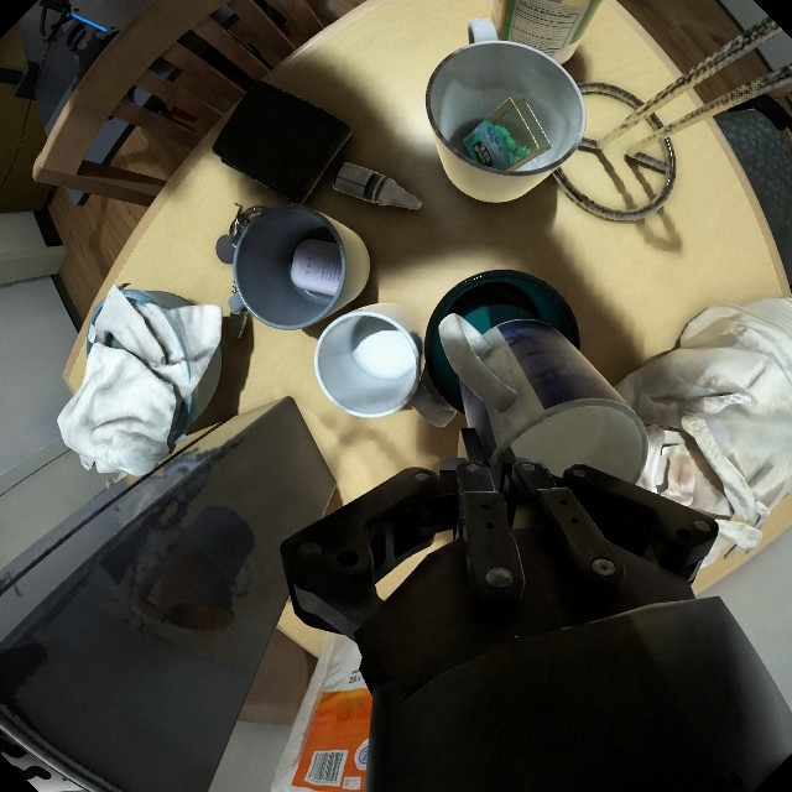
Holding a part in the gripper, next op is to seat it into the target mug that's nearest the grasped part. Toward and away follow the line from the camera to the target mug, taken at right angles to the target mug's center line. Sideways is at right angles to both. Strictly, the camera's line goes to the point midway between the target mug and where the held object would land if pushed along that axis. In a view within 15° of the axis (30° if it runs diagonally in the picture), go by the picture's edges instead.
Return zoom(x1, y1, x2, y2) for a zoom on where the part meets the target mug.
zoom(360, 200, 640, 480)
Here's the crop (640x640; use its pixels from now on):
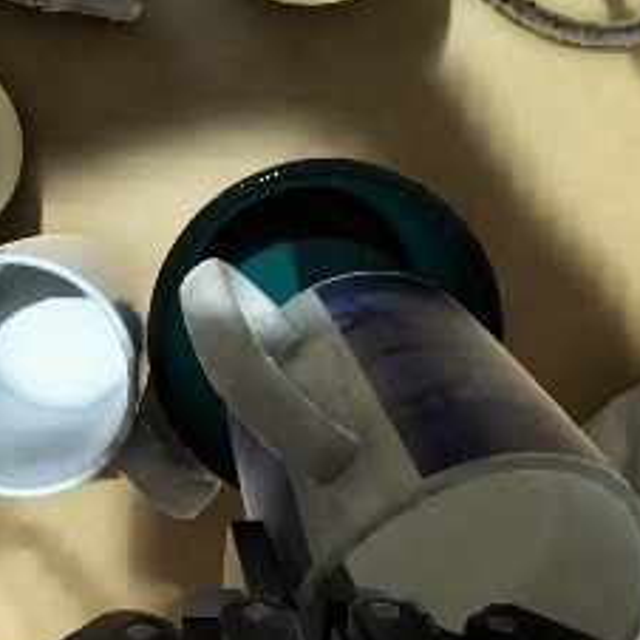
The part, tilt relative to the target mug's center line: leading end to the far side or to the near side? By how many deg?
near side, 12°
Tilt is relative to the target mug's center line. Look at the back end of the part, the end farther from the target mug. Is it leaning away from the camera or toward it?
Away
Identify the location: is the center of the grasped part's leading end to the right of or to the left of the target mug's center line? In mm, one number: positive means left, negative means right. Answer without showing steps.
-0.4
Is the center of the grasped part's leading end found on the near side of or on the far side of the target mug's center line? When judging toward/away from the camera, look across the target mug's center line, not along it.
far side
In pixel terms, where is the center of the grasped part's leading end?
(362, 402)
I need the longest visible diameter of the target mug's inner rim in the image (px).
331 px
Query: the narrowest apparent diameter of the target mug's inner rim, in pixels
322 px
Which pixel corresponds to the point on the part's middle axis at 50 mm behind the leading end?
(417, 506)
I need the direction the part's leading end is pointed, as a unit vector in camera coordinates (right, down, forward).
[0.03, -0.51, 0.86]
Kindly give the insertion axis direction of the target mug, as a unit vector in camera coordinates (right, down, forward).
[0.16, -0.34, 0.93]
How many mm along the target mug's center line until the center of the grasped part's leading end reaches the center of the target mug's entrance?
Unclear from nearly end-on: about 7 to 32 mm. A look from the side would settle it.
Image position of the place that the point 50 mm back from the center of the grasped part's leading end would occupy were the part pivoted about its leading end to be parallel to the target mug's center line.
(397, 470)
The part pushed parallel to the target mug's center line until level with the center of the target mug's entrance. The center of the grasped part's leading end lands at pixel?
(357, 391)
